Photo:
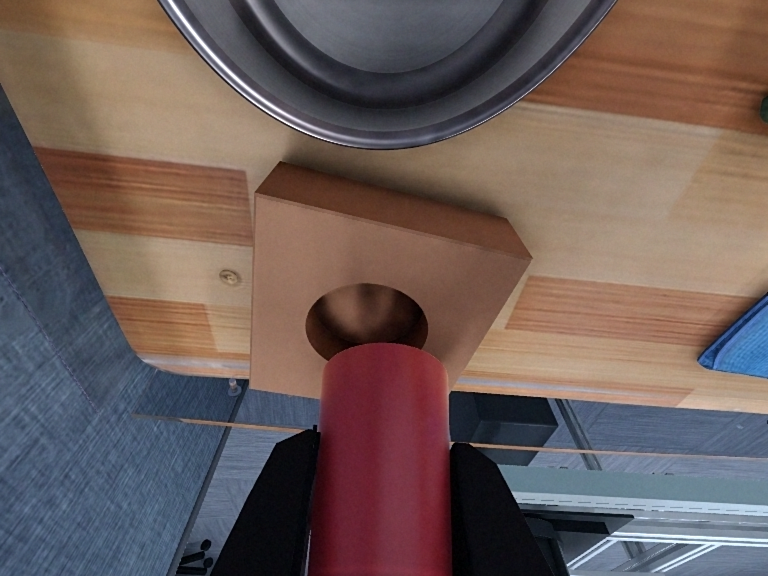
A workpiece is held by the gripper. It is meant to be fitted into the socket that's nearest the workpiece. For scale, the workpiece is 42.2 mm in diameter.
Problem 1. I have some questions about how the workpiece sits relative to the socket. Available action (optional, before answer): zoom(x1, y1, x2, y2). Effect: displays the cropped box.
zoom(210, 156, 630, 576)
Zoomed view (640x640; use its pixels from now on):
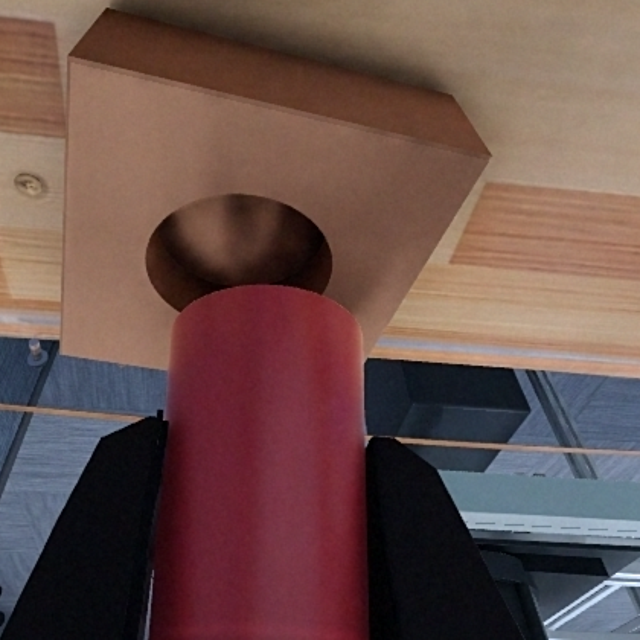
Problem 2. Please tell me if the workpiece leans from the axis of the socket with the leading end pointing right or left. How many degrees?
1 deg right
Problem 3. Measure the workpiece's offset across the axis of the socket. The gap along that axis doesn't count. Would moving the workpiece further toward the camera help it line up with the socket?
Yes
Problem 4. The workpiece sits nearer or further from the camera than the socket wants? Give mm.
Further, 9.5 mm.
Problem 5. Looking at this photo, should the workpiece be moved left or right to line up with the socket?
It should be moved left.
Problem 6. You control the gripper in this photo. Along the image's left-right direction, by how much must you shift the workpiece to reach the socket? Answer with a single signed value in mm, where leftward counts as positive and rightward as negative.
+6.6 mm
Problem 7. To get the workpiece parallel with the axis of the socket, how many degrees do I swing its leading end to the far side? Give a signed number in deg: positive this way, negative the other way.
6
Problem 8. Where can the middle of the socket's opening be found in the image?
[239, 268]
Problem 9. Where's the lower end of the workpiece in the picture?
[266, 342]
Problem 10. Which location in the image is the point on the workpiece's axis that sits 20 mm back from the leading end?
[264, 434]
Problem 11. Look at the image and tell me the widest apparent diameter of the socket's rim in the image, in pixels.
187
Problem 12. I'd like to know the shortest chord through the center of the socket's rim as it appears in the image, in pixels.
134
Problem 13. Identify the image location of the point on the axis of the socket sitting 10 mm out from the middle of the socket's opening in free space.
[237, 301]
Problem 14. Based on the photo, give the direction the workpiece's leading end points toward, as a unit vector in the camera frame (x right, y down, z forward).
[0.02, -0.68, 0.73]
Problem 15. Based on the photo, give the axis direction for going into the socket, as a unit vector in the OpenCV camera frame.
[0.00, -0.60, 0.80]
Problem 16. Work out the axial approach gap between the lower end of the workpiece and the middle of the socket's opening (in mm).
13.3
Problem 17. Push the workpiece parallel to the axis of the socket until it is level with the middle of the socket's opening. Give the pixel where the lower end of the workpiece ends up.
[266, 297]
